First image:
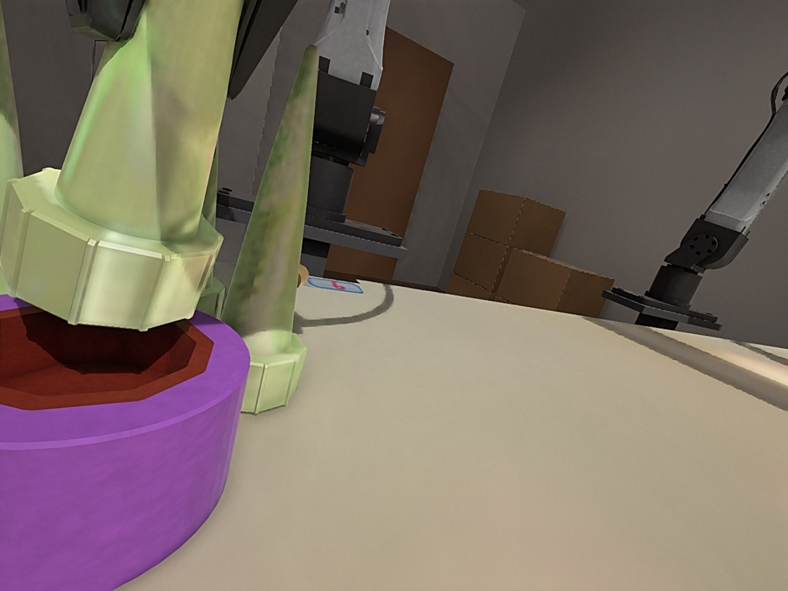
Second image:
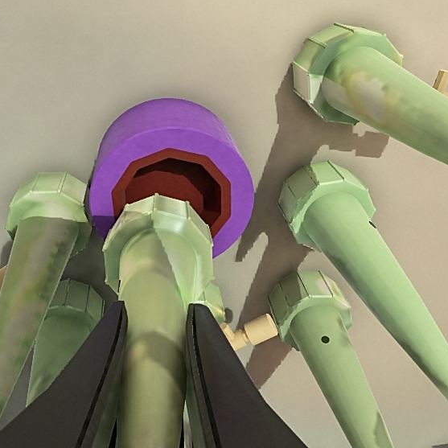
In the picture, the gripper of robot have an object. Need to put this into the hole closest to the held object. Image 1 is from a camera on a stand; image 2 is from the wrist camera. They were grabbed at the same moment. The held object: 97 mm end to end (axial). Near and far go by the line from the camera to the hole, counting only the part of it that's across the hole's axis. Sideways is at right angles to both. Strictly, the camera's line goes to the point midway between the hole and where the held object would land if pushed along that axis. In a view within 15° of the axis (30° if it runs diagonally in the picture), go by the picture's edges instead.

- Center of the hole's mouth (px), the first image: [93, 343]
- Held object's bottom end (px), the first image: [112, 281]
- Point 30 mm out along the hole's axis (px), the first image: [108, 175]
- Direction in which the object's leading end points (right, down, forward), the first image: [-0.48, 0.82, 0.33]
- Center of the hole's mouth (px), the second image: [172, 204]
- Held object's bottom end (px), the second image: [159, 242]
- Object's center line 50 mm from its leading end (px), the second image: [154, 340]
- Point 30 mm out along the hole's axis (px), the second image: [179, 264]
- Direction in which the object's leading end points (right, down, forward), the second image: [0.03, -0.16, 0.99]
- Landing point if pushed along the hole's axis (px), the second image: [158, 226]
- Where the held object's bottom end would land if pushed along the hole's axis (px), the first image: [109, 322]

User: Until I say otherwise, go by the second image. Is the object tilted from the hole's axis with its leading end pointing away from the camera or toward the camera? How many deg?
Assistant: Away, 14°

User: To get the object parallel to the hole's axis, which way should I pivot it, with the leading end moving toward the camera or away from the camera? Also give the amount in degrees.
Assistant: Toward, 14°

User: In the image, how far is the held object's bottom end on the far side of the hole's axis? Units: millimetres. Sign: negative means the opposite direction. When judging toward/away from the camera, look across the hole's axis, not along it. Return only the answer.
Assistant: 8.1

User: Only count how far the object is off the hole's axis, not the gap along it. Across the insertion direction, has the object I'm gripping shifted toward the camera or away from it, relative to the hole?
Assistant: It has shifted away from the camera.

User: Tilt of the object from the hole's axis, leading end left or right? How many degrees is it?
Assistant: Right, 2°
